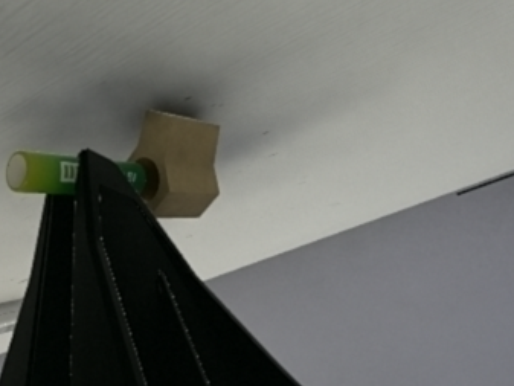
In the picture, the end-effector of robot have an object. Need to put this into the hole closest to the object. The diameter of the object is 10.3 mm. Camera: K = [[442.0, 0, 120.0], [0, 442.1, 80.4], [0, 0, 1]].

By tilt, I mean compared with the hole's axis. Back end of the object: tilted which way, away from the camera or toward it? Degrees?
Toward the camera, 5°

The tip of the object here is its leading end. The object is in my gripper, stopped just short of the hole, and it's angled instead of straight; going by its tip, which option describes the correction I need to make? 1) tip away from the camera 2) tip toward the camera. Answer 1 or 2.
2

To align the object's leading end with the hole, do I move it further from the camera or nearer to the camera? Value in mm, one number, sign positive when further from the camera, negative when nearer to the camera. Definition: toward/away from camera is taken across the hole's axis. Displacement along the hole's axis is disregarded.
+0.4

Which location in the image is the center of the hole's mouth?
[143, 179]

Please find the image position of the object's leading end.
[136, 179]

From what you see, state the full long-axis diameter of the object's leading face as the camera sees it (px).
32 px

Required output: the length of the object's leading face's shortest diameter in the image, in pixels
24 px

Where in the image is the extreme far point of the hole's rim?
[128, 178]

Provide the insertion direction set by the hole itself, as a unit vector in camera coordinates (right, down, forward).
[0.75, 0.19, 0.64]

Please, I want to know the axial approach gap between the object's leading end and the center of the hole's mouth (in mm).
3.4 mm

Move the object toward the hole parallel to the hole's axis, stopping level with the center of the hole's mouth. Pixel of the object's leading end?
[144, 179]
